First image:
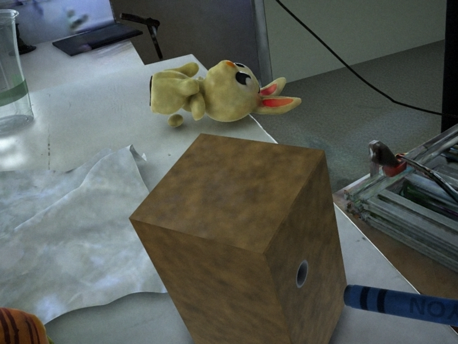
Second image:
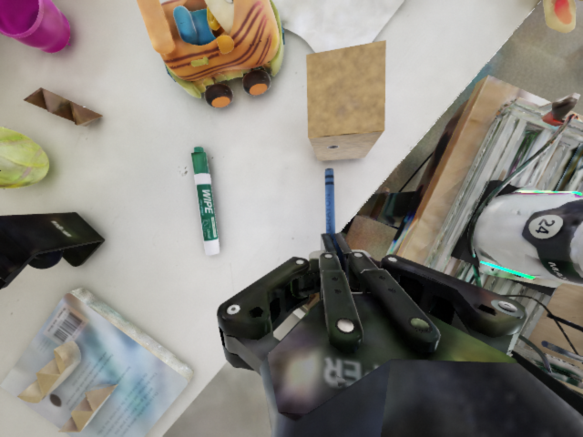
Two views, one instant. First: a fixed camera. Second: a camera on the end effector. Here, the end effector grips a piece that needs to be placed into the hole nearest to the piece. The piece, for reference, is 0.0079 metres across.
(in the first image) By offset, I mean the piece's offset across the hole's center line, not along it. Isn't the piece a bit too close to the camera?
Yes
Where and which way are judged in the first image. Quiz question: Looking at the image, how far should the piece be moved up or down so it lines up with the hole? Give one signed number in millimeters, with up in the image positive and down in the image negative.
+2.9 mm
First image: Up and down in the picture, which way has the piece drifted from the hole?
Down
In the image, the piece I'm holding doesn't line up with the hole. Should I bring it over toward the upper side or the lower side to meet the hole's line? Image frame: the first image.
upper
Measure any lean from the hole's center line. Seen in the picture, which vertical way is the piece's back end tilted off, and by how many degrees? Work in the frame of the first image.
Up, 6°
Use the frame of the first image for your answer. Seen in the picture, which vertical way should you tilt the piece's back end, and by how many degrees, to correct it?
Down, 6°
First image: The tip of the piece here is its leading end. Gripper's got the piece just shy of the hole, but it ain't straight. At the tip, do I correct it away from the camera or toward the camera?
Toward
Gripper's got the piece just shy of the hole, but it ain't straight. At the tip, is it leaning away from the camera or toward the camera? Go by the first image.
Away
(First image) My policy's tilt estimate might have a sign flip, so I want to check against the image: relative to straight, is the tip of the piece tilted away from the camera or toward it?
The tip is tilted away from the camera.
